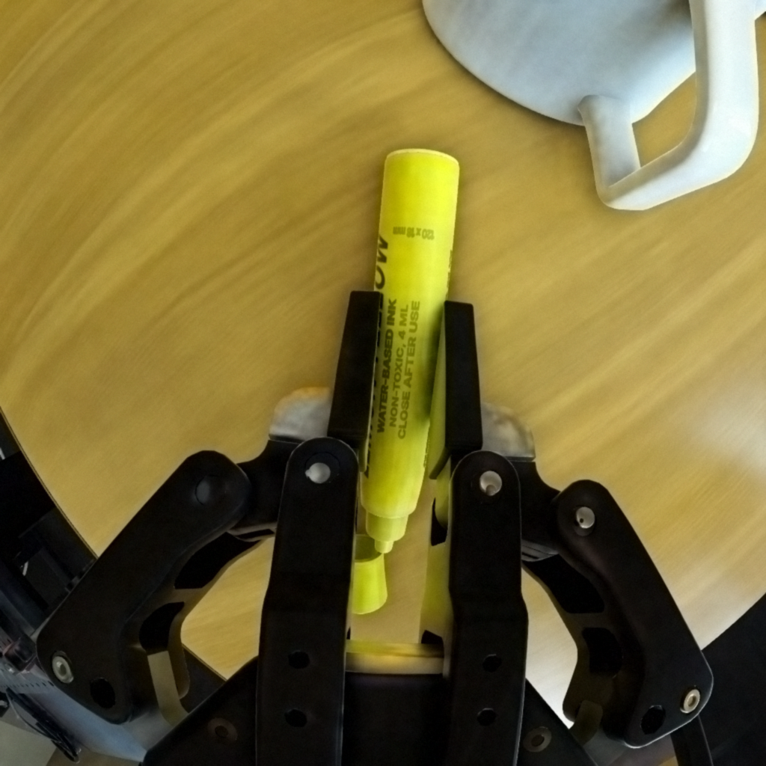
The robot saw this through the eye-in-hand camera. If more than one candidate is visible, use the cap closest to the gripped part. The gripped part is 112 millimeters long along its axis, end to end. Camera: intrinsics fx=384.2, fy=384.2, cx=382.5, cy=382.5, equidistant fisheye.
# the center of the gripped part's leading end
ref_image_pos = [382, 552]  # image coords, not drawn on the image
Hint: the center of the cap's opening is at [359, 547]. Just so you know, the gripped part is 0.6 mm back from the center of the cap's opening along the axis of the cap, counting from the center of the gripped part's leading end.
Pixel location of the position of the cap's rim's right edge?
[379, 547]
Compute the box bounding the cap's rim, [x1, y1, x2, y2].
[339, 536, 379, 559]
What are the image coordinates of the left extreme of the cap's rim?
[339, 547]
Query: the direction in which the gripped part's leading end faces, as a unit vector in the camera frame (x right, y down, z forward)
[-0.09, 0.96, 0.26]
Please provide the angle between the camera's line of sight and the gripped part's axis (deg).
50
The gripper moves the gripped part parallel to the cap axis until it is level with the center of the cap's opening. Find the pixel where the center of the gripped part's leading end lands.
[382, 554]
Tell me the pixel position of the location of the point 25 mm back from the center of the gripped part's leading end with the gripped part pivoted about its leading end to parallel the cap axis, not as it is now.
[383, 483]
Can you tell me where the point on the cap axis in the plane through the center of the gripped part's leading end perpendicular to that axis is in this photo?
[359, 546]
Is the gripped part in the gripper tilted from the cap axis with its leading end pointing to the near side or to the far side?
Far side
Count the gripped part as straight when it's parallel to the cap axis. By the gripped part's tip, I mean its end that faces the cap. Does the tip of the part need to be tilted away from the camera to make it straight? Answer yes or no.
no
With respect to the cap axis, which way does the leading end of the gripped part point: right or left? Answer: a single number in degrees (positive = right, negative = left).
-4
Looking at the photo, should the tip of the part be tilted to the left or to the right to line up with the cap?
To the right.
